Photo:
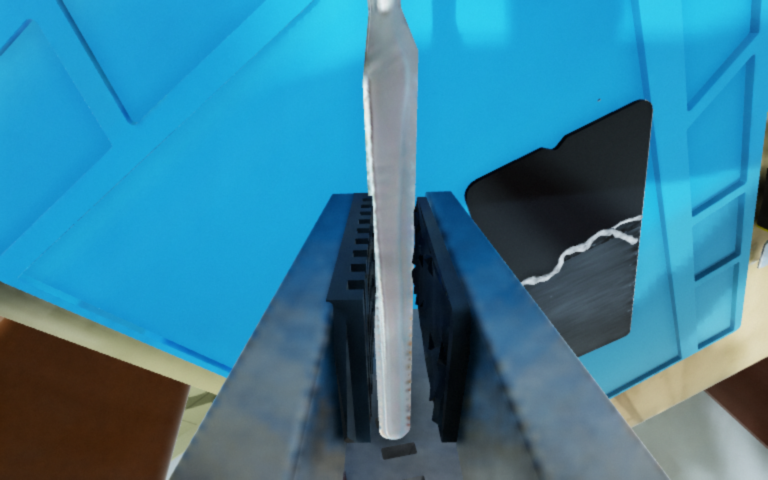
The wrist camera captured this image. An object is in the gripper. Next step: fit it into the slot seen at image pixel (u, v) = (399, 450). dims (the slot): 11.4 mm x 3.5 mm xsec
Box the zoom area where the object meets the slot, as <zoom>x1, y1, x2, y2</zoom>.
<zoom>330, 350, 450, 470</zoom>
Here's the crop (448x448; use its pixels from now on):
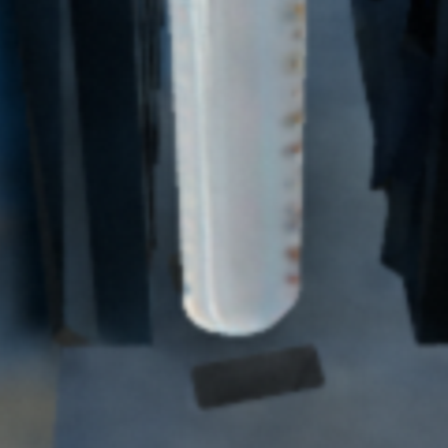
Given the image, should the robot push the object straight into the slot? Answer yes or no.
No. Swing the object's rear end 10 deg to the right and 4 deg toward the viewer, pivoting on its leading end. Roll it 11 deg anticlockwise, as seen from its rear end. Move the object 3 mm to the right and 2 mm toward the viewer. Then guide it straight in.
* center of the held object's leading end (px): (237, 325)
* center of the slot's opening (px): (258, 376)
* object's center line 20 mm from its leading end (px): (235, 167)
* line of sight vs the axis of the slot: 26 deg
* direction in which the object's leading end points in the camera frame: [0.02, 0.90, 0.44]
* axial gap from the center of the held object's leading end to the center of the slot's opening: 2 mm
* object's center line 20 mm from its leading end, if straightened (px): (274, 195)
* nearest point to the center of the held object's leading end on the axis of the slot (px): (261, 366)
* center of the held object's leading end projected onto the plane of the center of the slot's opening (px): (234, 335)
